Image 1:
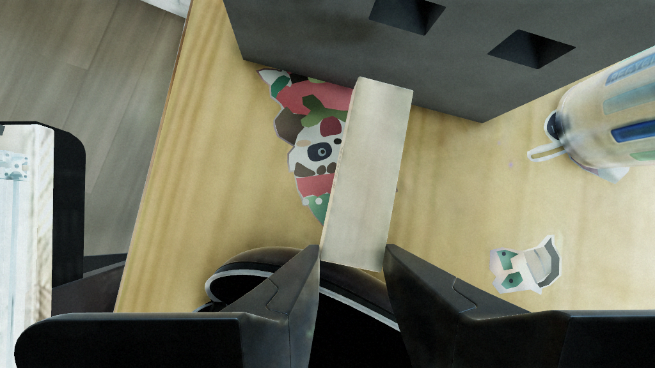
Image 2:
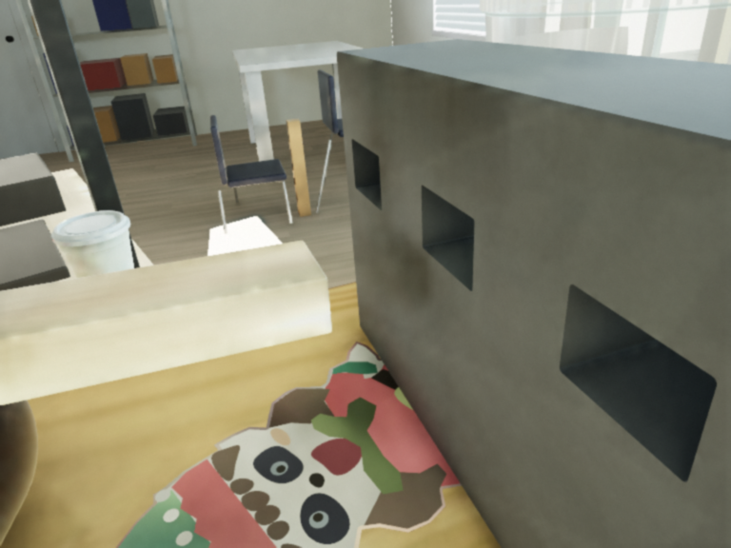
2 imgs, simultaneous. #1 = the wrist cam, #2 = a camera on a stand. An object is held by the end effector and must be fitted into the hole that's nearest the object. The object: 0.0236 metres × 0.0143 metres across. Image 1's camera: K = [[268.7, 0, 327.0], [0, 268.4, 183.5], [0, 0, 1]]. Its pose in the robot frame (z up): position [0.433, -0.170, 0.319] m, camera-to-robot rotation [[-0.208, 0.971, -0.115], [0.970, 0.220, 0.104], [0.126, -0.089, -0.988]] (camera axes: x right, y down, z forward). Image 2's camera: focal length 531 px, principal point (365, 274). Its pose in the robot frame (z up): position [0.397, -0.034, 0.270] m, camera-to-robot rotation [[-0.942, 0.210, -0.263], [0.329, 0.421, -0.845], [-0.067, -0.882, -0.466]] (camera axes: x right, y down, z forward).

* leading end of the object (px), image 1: (381, 90)
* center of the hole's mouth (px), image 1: (404, 13)
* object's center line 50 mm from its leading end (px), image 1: (359, 202)
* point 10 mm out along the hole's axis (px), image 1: (400, 34)
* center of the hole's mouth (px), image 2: (445, 235)
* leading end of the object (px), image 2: (317, 283)
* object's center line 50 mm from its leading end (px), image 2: (90, 327)
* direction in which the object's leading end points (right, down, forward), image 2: [0.94, -0.18, 0.27]
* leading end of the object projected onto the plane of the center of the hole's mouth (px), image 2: (442, 256)
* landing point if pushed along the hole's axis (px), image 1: (395, 22)
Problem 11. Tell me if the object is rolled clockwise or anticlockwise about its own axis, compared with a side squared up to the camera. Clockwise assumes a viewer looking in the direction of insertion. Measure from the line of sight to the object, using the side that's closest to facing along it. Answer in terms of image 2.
clockwise
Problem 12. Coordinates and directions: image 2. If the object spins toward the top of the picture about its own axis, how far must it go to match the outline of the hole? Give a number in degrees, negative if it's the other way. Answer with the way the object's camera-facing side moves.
-1
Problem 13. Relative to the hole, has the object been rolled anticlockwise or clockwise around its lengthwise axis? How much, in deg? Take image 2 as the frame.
anticlockwise, 1°
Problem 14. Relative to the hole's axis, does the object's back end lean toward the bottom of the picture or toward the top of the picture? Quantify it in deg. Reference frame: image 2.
up, 2°
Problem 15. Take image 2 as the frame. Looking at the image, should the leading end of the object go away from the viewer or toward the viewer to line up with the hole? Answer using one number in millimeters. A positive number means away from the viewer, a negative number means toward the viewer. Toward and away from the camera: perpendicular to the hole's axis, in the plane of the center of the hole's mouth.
-4.6
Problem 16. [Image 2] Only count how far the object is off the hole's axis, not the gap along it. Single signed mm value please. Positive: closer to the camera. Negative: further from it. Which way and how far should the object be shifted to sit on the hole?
4.6
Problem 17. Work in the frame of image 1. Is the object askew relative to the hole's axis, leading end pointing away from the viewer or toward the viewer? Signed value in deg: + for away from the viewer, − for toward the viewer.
2
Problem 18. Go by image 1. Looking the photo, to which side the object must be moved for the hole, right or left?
Right
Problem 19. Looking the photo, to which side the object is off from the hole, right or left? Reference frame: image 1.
Left
